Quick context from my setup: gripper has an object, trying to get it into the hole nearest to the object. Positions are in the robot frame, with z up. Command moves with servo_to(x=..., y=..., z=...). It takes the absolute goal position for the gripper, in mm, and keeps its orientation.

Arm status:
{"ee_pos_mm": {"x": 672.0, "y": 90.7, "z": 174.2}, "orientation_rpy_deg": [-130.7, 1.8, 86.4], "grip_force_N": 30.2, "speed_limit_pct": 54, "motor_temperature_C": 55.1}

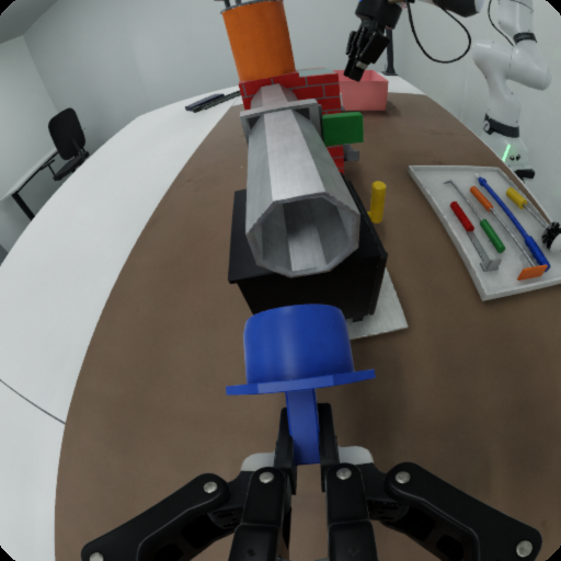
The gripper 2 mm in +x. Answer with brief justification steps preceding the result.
Now at {"x": 672.0, "y": 90.7, "z": 174.2}
Move by {"x": 2.0, "y": 0.0, "z": 0.0}
x: 672.0 + 2.0 = 674.0
y: 90.7 + 0.0 = 90.7
z: 174.2 + 0.0 = 174.2
Final answer: servo_to(x=674.0, y=90.7, z=174.2)
